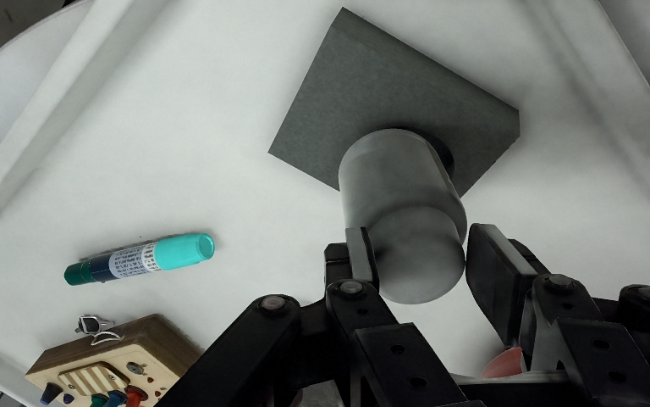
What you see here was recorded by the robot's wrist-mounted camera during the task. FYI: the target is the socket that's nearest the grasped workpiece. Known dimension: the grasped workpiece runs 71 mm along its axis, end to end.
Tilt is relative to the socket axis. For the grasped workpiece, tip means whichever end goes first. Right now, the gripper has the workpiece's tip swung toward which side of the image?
Left
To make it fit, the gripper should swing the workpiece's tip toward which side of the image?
Right
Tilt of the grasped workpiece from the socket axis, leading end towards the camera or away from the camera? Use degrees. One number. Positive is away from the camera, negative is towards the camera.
14
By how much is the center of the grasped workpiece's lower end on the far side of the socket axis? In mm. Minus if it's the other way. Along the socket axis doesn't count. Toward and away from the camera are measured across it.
-3
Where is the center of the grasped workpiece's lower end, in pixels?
(388, 171)
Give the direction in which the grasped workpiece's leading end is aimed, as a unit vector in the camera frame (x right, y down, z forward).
[-0.03, -0.49, 0.87]
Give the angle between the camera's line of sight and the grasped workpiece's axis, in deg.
27°
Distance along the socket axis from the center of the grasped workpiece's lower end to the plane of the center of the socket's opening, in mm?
10 mm
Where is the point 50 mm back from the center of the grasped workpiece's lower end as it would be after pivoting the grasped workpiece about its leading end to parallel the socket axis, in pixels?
(366, 251)
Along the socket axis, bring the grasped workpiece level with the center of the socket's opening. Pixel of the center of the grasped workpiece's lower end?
(391, 158)
